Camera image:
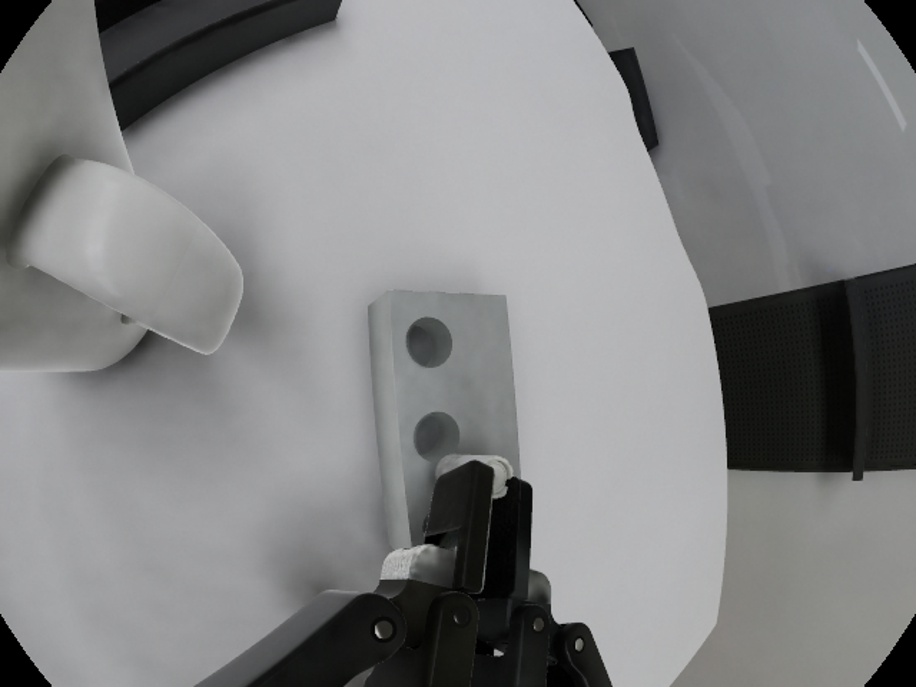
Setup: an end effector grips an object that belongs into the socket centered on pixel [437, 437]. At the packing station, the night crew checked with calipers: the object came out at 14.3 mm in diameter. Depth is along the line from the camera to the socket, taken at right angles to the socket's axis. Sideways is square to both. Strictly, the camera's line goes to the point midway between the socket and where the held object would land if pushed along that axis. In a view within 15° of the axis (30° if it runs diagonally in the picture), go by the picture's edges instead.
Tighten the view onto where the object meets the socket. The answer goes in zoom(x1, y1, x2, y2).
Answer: zoom(350, 390, 520, 560)
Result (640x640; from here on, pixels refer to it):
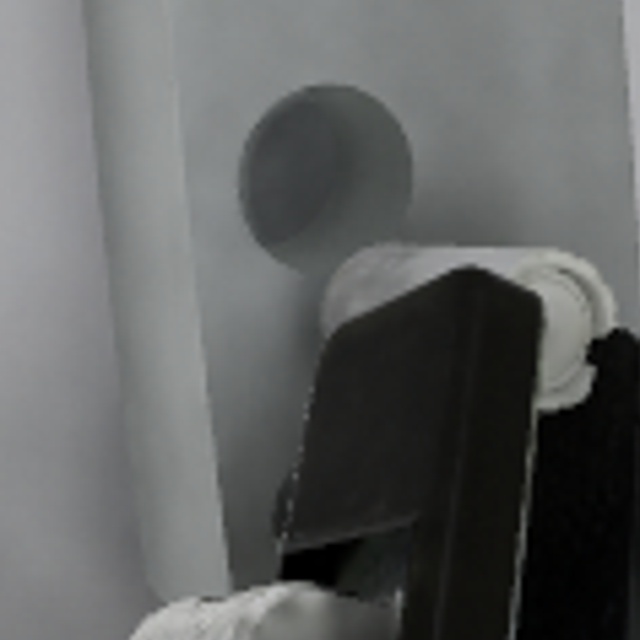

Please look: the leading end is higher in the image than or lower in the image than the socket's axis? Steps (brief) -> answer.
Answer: Leading end at (386, 316), socket at (328, 179)
Gap along the axis ≈ 1.2 mm
Pushed straight in, it lands at (380, 313)
Its miss has a component of 112.4 px toward the bottom of the picture
Scale that way ≈ 10.21 px/mm
Offset = 112.4 / 10.21 = 11.0 mm
=> Lower

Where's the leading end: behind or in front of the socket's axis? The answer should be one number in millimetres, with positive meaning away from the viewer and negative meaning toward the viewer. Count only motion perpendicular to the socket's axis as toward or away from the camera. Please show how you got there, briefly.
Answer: Leading end at (386, 316), socket at (328, 179)
Gap along the axis ≈ 1.2 mm
Pushed straight in, it lands at (380, 313)
Its miss has a component of 91.1 px away from the viewer
Scale that way ≈ 9.16 px/mm
Offset = 91.1 / 9.16 = 9.9 mm
=> +9.9

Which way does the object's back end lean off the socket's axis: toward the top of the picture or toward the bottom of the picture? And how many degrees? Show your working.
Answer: Leading end at (386, 316)
20 mm back along its center line: (500, 327)
If it were straight, that would be at (499, 358)
The difference has a component of 30.6 px toward the top of the picture
At about 11.57 px/mm, that's 30.6 / 11.57 = 2.6 mm
Its back end leans asin(2.6 / 20) = 7° that way, so its leading end points toward the bottom of the picture
=> 7° up
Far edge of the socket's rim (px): (408, 206)
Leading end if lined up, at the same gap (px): (334, 180)
